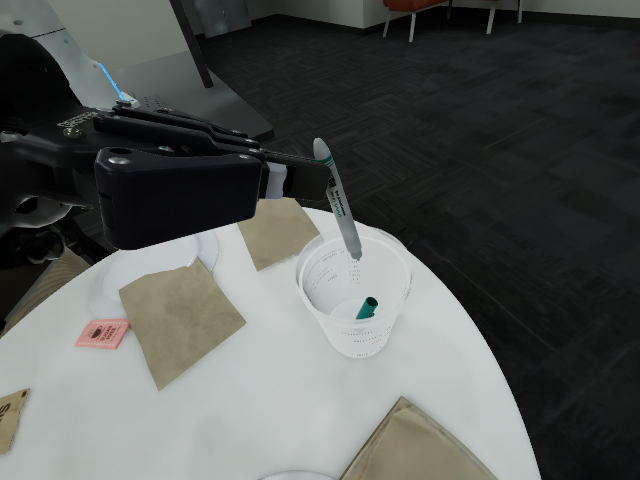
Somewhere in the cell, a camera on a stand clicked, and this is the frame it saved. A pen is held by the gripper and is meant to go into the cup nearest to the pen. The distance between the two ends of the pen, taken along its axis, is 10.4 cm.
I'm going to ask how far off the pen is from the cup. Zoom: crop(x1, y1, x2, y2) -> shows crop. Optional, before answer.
crop(210, 130, 460, 380)
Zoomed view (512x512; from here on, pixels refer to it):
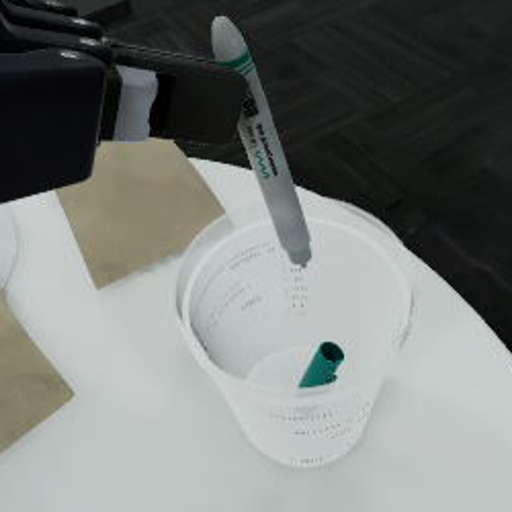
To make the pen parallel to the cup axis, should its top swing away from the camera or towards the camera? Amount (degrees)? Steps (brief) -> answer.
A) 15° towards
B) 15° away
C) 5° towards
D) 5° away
If it were straight, the pen would be seen about 38° from end-on
It's seen about 43° from end-on
Its top leans 43 - 38 = 5° away from the camera, so its leading end points towards the camera
=> C
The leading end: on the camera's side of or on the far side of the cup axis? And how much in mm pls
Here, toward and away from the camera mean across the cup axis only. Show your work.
Leading end at [304, 267], cup at [290, 278]
Gap along the axis ≈ 0.5 mm
Pushed straight in, it lands at [304, 268]
Its miss has a component of 9.6 px away from the camera
Scale that way ≈ 2.02 px/mm
Offset = 9.6 / 2.02 = 4.8 mm
=> 4.8 mm to the far side
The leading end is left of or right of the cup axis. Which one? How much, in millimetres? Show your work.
Leading end at [304, 267], cup at [290, 278]
Gap along the axis ≈ 0.5 mm
Pushed straight in, it lands at [304, 268]
Its miss has a component of 14.5 px right
Scale that way ≈ 2.57 px/mm
Offset = 14.5 / 2.57 = 5.6 mm
=> 5.6 mm right
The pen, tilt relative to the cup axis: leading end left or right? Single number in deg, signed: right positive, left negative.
+11
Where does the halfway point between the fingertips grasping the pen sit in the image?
[228, 104]
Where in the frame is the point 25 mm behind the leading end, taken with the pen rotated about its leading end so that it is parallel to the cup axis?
[302, 224]
